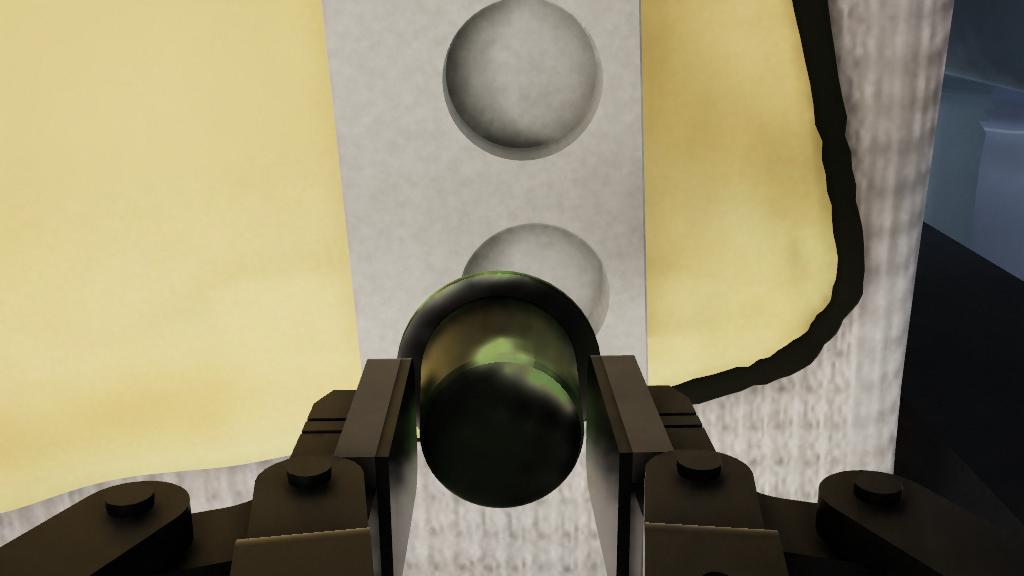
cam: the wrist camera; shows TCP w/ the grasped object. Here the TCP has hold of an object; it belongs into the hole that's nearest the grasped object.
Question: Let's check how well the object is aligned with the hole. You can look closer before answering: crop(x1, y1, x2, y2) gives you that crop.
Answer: crop(280, 30, 780, 530)
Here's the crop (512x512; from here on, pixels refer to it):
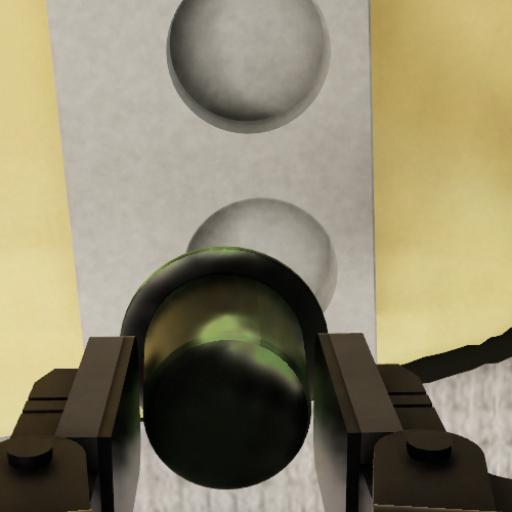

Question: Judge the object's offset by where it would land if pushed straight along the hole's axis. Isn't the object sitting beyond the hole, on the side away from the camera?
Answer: No

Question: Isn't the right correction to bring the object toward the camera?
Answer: No

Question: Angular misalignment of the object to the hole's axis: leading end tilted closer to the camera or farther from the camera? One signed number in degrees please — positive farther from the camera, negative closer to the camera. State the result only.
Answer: 1.3

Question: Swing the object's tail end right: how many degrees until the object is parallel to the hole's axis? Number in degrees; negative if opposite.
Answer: -0.9

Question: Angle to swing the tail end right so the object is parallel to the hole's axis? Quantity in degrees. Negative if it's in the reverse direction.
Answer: -0.9
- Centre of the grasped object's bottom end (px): [224, 346]
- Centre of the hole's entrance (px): [260, 273]
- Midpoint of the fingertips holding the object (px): [227, 412]
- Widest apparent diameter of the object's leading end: 208 px
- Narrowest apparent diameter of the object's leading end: 195 px
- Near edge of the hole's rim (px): [255, 197]
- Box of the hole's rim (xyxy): [182, 197, 337, 345]
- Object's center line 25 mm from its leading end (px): [227, 407]
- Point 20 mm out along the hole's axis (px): [263, 301]
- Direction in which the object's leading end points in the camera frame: [-0.03, -0.27, 0.96]
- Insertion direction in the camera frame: [-0.01, -0.30, 0.95]
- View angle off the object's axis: 20.4°
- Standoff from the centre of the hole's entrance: 75.6 mm
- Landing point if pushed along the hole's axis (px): [223, 225]
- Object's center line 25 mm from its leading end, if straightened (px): [224, 411]
